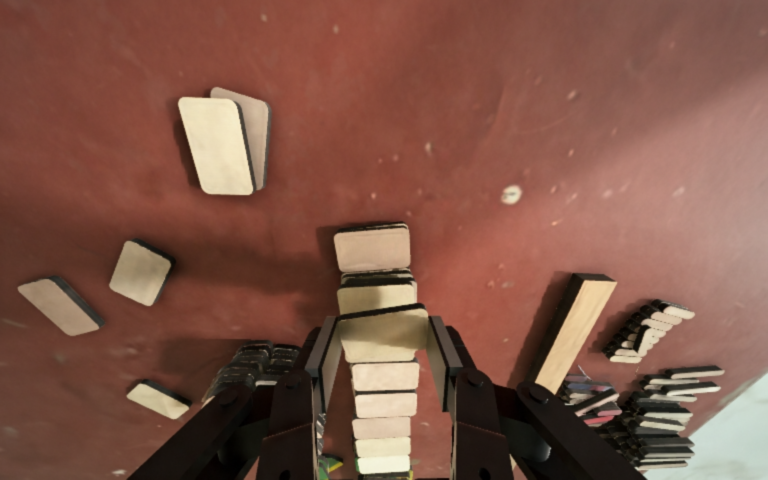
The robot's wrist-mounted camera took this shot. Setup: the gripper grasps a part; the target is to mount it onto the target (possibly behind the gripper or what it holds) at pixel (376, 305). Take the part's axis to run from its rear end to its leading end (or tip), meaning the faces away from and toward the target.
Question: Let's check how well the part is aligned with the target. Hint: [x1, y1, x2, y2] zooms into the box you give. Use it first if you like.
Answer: [300, 240, 450, 390]
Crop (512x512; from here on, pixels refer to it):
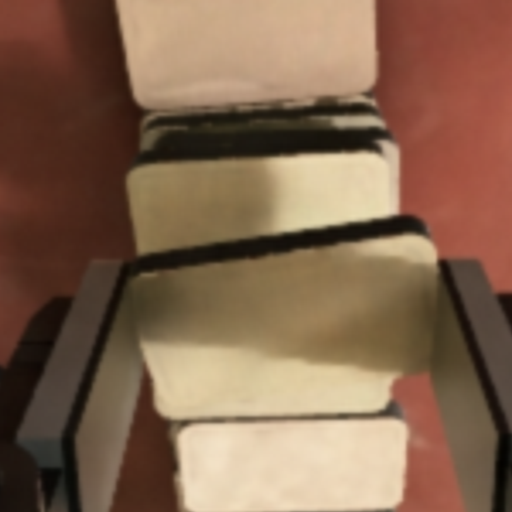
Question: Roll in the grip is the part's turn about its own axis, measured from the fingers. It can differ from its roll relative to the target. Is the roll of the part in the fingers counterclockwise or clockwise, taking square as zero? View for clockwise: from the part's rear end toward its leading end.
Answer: Counterclockwise
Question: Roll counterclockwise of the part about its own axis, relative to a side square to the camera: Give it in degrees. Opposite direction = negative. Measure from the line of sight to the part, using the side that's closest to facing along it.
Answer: 10
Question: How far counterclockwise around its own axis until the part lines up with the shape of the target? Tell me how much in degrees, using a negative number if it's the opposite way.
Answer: -8
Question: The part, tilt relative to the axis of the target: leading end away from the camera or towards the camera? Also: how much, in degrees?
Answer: 0 deg
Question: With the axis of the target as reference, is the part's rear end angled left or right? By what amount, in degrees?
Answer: Left, 1 deg
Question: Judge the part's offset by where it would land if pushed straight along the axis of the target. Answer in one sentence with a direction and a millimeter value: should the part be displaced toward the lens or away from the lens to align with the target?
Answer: It should be displaced 2 mm away from the lens.
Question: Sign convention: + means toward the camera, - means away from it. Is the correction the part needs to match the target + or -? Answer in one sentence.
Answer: The correction is -.
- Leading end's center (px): [289, 302]
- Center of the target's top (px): [260, 222]
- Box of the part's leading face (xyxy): [121, 209, 446, 385]
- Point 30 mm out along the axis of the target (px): [259, 352]
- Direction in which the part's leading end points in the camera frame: [-0.01, -0.40, 0.92]
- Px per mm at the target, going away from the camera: 4.3
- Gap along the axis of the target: 22 mm
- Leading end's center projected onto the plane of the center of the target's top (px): [286, 214]
